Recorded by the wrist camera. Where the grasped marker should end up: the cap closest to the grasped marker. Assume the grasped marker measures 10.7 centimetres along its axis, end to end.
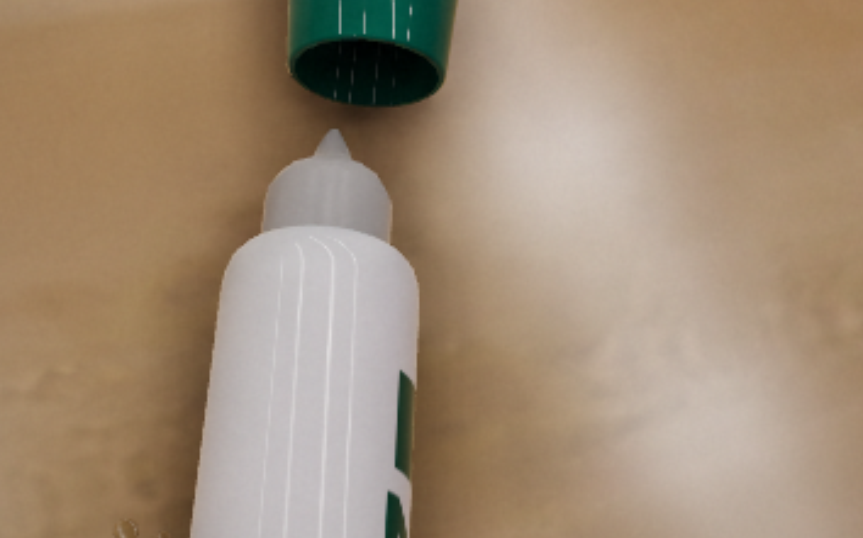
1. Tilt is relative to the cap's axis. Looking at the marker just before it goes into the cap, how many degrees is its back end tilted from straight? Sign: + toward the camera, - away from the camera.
+10°

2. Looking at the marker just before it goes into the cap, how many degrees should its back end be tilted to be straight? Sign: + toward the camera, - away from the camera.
-10°

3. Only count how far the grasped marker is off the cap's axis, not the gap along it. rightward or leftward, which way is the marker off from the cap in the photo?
leftward

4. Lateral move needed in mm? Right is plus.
2.6 mm

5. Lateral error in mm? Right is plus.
-2.6 mm

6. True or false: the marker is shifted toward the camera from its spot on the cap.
False

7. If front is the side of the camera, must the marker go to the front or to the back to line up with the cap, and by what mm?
To the front, 3.9 mm.
